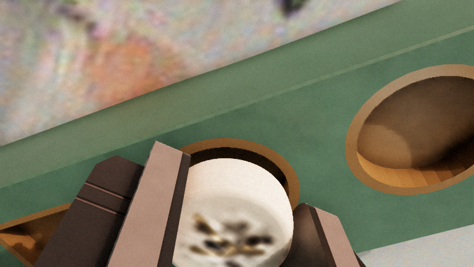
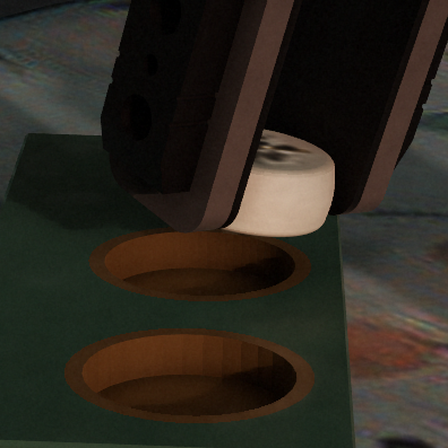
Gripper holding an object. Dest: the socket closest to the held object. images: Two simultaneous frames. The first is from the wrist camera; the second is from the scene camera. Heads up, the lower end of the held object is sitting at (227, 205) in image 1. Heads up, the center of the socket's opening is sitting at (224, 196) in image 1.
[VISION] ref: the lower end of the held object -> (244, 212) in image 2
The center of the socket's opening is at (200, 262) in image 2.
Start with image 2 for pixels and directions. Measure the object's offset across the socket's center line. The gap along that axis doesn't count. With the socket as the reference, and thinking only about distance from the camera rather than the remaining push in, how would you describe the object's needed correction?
Further from the camera
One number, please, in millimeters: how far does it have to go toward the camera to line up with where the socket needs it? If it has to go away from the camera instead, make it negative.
-3.3 mm
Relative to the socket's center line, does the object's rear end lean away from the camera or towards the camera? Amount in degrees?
Away, 1°
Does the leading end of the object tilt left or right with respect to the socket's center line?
Left
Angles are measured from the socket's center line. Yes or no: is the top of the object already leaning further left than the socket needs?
no
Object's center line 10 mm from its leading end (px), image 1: (224, 242)
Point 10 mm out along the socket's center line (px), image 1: (225, 232)
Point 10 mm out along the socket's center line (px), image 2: (201, 199)
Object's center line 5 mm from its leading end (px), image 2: (250, 180)
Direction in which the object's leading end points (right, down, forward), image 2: [-0.16, 0.91, 0.38]
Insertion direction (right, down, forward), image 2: [-0.03, 0.92, 0.40]
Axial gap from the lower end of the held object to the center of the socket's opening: 9.3 mm
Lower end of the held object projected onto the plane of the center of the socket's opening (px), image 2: (242, 271)
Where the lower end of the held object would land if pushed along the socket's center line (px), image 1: (227, 173)
